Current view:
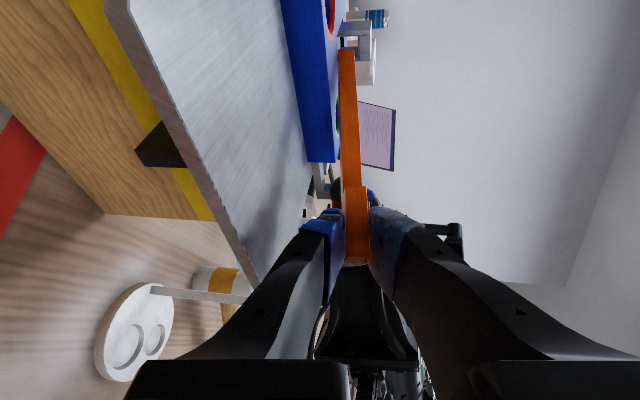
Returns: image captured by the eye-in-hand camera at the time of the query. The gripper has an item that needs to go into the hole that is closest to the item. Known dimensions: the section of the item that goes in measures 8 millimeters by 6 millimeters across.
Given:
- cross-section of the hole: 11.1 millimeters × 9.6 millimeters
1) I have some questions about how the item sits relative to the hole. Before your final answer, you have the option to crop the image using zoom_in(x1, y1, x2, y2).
zoom_in(290, 0, 400, 110)
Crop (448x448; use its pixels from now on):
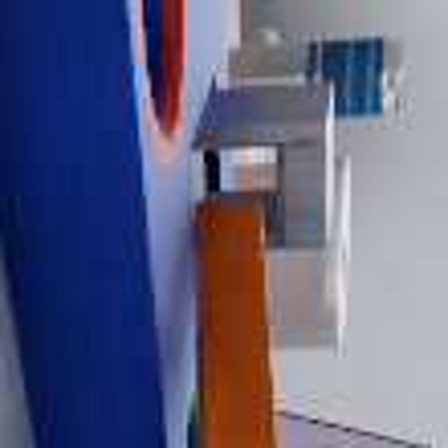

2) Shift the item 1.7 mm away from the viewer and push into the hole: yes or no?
No. Tilt the item's rear end 14 deg to the left and 24 deg toward the viewer, pivoting on its leading end. Turn it 8 deg anticlockwise, as seen from its rear end. Then make that move, and push it straight in.
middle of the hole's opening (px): (233, 190)
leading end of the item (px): (226, 213)
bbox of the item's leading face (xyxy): [192, 197, 261, 229]
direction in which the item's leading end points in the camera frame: [0.00, -0.96, 0.29]
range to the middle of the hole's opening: 18.3 cm
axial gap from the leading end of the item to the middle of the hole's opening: 11.8 mm
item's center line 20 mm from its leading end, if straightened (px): (206, 285)
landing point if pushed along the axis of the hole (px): (236, 176)
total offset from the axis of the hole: 1.7 mm
